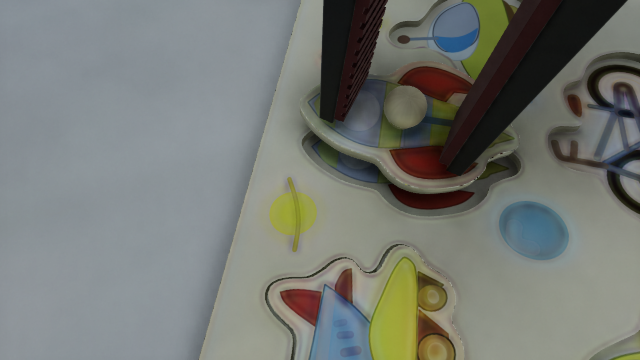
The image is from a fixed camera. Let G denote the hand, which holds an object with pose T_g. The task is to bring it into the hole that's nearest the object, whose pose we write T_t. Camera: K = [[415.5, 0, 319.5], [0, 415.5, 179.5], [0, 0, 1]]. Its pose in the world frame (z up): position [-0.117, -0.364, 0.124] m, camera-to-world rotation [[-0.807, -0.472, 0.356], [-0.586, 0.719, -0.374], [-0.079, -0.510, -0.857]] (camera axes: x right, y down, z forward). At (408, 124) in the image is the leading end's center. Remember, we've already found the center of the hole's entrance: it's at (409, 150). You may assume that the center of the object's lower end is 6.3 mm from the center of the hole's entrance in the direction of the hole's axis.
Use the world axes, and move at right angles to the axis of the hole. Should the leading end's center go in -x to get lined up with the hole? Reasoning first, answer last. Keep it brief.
Move right ≈ 1.8 mm, along [-0.93, -0.38, 0.00]
Move away from the camera ≈ -5.7 mm, along [0.38, -0.93, 0.00]
x: 1.8 × -0.93 + -5.7 × 0.38 = -3.8 mm
Final answer: Yes
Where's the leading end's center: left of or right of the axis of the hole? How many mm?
Left, 1.8 mm
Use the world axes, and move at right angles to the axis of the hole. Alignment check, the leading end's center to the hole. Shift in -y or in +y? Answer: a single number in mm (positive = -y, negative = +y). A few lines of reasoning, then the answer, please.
Move right ≈ 1.8 mm, along [-0.93, -0.38, 0.00]
Move away from the camera ≈ -5.7 mm, along [0.38, -0.93, 0.00]
y: 1.8 × -0.38 + -5.7 × -0.93 = 4.6 mm
Final answer: -4.6
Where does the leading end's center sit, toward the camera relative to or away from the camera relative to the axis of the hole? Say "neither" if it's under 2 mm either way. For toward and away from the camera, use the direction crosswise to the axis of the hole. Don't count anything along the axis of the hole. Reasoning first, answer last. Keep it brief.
Leading end at (408, 124), hole at (409, 150)
Gap along the axis ≈ 6.3 mm
Pushed straight in, it lands at (406, 135)
Its miss has a component of 13.5 px away from the camera
Scale that way ≈ 2.38 px/mm
Offset = 13.5 / 2.38 = 5.7 mm
Final answer: Away
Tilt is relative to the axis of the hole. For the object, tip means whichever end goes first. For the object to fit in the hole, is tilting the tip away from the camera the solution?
No
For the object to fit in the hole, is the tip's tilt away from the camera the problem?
Yes
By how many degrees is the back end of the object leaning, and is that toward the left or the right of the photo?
8°, toward the right.
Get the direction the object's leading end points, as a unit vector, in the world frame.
[0.18, -0.09, -0.98]
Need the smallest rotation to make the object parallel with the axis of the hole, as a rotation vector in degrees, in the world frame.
[5, 10, 0]
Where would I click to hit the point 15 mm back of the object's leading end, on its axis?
(418, 100)
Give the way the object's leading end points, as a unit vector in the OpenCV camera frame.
[-0.01, 0.35, 0.94]
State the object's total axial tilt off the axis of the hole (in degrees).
11°
